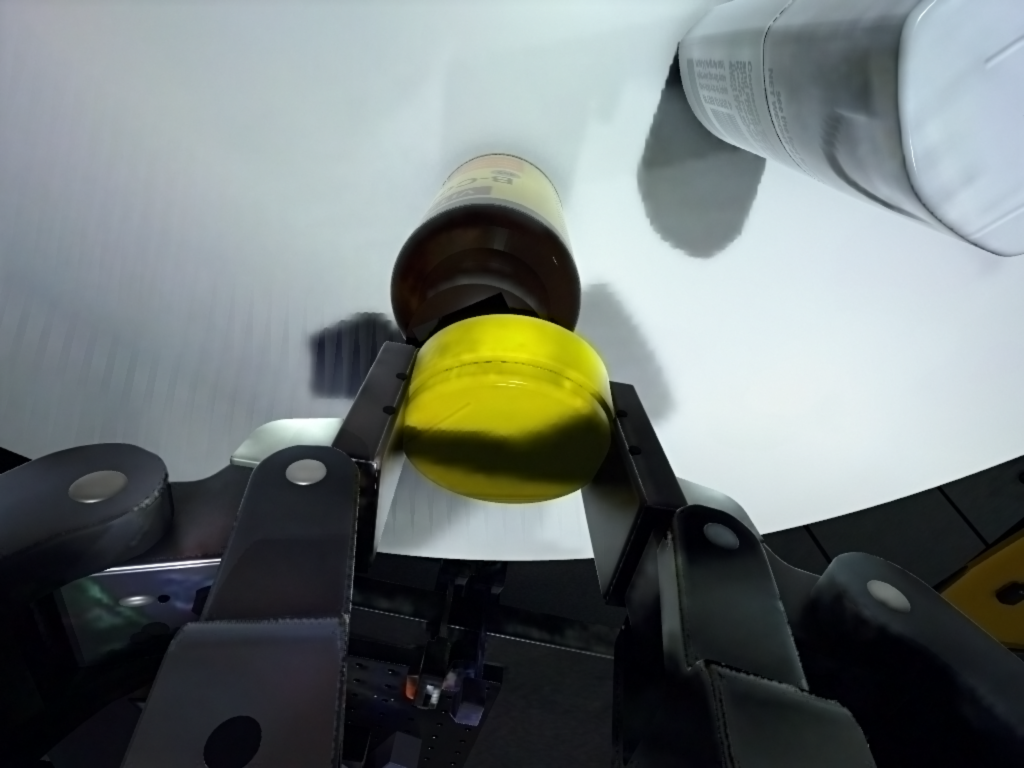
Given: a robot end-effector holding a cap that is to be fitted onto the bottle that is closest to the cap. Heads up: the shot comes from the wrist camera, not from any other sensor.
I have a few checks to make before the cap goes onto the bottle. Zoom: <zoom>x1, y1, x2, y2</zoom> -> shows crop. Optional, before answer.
<zoom>320, 220, 710, 610</zoom>
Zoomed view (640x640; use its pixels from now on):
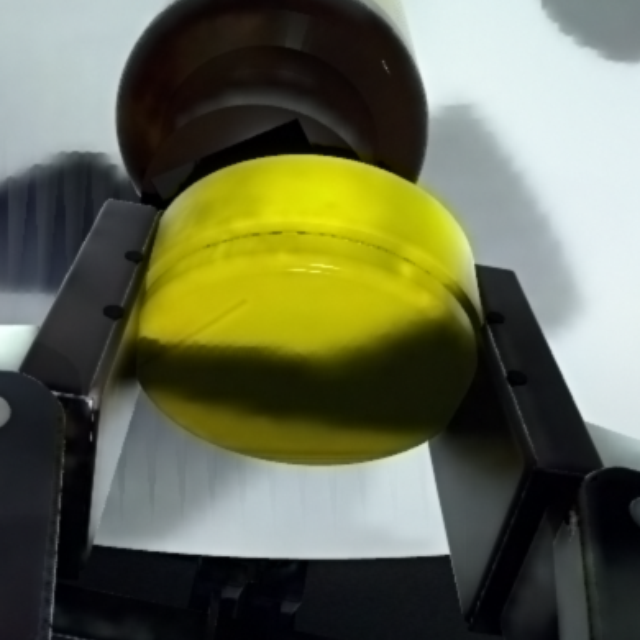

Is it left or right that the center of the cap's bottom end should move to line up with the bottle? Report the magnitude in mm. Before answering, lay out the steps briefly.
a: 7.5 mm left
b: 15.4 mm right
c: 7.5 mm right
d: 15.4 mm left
Leading end at (311, 280), bottle at (258, 216)
Gap along the axis ≈ 10.2 mm
Pushed straight on, it lands at (313, 238)
Its miss has a component of 56.3 px right
Scale that way ≈ 7.55 px/mm
Offset = 56.3 / 7.55 = 7.5 mm
Answer: a

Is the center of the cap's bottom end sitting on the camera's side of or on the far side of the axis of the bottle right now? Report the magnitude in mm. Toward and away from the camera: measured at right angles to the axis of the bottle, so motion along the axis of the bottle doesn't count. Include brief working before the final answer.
Leading end at (311, 280), bottle at (258, 216)
Gap along the axis ≈ 10.2 mm
Pushed straight on, it lands at (313, 238)
Its miss has a component of 15.6 px away from the camera
Scale that way ≈ 6.51 px/mm
Offset = 15.6 / 6.51 = 2.4 mm
Answer: 2.4 mm to the far side

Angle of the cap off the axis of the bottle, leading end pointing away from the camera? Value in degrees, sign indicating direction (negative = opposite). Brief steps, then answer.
If it were straight, the cap would be seen about 34° from end-on
It's seen about 48° from end-on
Its tail end leans 48 - 34 = 14° away from the camera, so its leading end points towards the camera
Answer: -14

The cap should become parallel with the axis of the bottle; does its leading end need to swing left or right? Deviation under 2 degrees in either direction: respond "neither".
neither
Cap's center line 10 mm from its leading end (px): (304, 345)
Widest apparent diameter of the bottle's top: 240 px
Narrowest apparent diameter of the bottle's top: 207 px
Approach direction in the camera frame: [0.02, -0.55, 0.84]
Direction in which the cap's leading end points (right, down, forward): [0.07, -0.73, 0.68]
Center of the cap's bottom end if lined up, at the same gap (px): (252, 258)
